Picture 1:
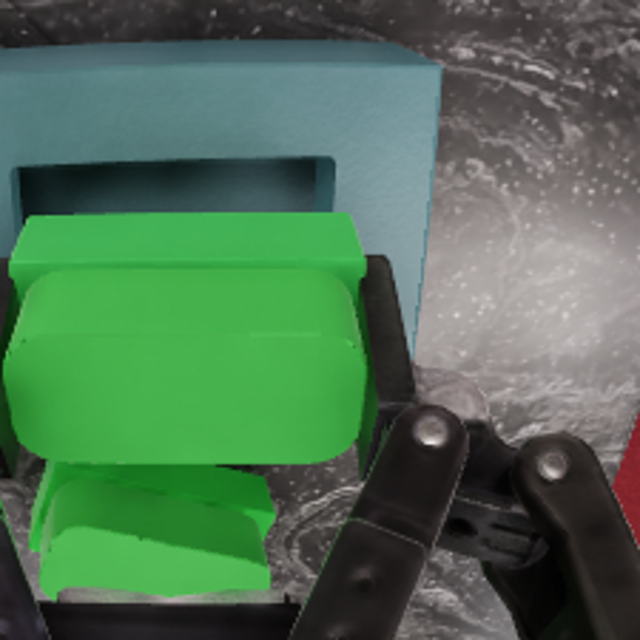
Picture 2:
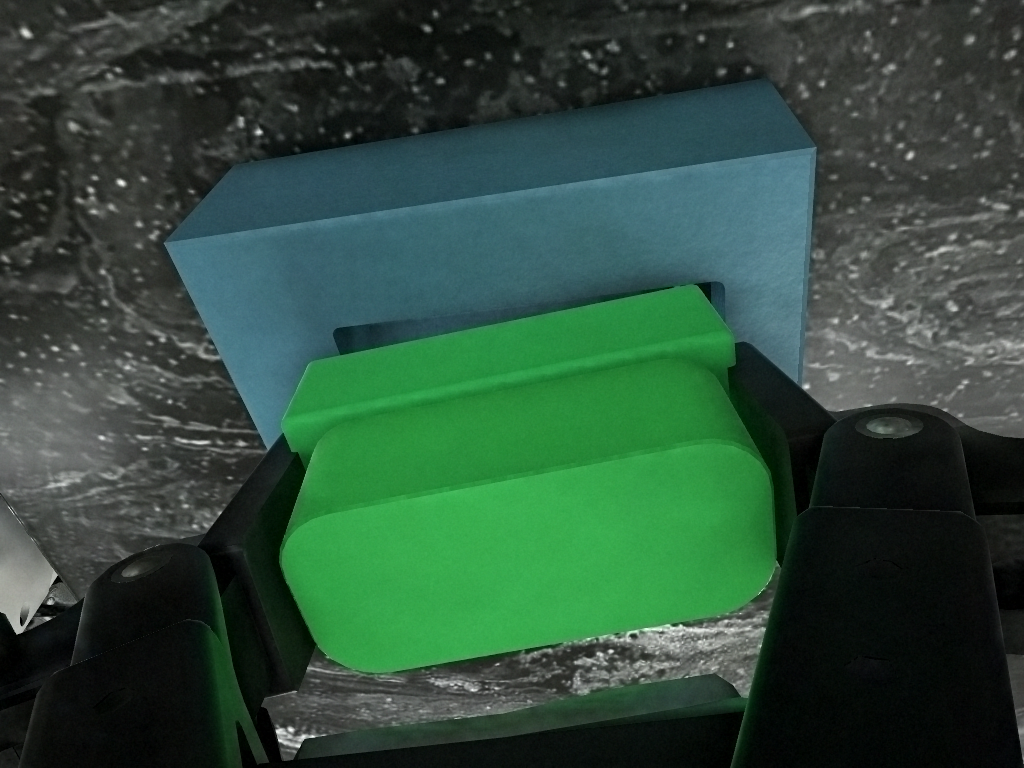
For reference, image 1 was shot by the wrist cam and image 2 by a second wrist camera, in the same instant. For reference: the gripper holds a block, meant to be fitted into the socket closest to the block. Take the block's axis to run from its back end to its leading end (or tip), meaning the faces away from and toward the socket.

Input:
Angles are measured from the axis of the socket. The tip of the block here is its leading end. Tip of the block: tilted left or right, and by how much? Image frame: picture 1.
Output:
Right by 8°
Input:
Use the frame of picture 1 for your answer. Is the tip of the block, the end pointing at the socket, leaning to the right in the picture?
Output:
Yes
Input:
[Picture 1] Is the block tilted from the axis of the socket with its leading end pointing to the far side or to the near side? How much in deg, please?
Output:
Near side, 6°
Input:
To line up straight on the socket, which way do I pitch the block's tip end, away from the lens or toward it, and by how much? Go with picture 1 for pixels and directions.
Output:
Away from the lens, 6°
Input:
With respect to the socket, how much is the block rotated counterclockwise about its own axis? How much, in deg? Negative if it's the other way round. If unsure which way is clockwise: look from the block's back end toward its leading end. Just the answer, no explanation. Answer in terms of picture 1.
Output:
+1
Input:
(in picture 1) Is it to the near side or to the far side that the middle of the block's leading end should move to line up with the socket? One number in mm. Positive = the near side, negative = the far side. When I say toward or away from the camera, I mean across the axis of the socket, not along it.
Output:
+5
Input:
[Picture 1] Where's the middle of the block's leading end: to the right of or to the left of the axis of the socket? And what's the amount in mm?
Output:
Right, 1 mm
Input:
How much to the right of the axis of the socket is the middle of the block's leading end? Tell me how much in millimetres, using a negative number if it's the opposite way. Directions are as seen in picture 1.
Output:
+1
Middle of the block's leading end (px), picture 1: x=190, y=281
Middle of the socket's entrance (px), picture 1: x=176, y=240
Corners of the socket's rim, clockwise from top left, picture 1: x=9, y=167, x=336, y=156, x=327, y=309, x=22, y=322
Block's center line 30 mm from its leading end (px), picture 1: x=186, y=372
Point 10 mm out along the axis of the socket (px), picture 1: x=180, y=258
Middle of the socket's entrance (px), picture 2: x=536, y=387
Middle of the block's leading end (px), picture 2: x=518, y=406
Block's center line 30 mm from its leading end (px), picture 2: x=528, y=522
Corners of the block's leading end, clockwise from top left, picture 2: x=304, y=361, x=699, y=281, x=714, y=447, x=362, y=513
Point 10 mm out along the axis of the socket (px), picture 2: x=534, y=423
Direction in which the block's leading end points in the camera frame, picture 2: [-0.03, -0.48, 0.87]
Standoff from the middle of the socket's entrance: 11 mm
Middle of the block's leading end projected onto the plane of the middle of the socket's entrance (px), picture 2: x=521, y=367
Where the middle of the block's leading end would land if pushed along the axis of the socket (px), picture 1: x=184, y=261
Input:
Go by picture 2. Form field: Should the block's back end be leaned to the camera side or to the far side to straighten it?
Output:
The back end should be leaned 9° to the far side.
